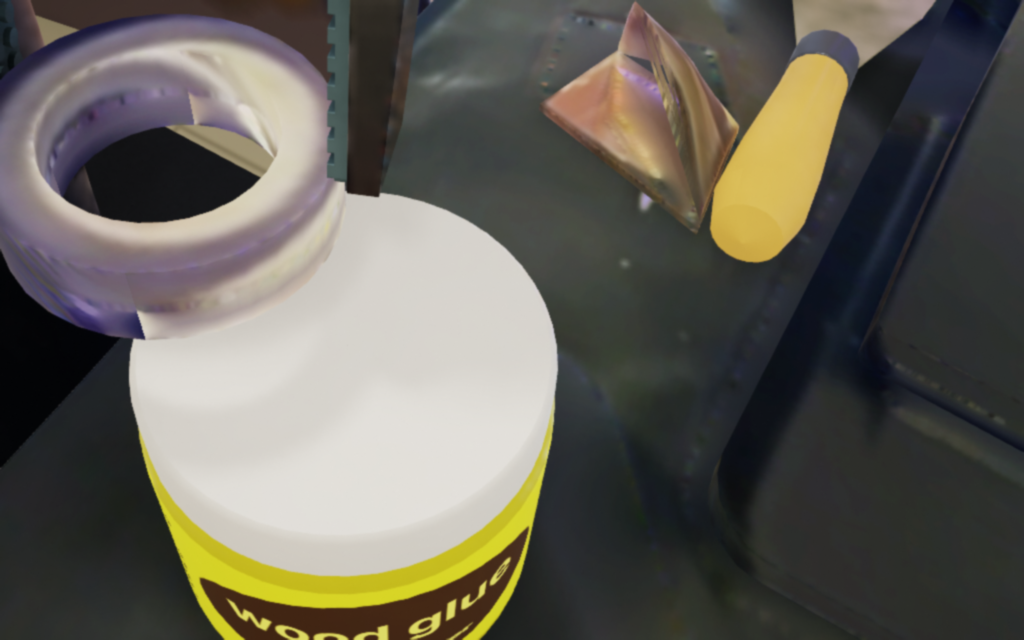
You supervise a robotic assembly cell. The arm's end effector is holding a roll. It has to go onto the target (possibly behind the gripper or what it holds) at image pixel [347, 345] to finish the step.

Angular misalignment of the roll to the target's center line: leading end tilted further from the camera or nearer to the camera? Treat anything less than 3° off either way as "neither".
neither
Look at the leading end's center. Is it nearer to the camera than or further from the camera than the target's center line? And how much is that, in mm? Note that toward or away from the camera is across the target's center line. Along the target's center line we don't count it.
further, 15 mm
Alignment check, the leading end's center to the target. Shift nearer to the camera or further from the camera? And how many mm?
nearer, 15 mm
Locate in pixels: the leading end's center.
(177, 205)
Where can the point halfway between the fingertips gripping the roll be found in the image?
(171, 132)
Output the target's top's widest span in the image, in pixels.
426 px
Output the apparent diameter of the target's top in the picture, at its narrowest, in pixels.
351 px
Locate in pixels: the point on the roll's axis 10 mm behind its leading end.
(167, 162)
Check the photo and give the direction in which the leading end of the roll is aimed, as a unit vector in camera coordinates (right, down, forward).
[-0.09, 0.58, 0.81]
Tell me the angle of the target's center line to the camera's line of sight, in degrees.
33.8°
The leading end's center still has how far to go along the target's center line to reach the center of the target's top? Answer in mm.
25 mm
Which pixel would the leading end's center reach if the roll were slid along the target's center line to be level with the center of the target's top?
(199, 297)
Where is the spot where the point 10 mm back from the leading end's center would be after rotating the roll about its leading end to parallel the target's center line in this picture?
(166, 163)
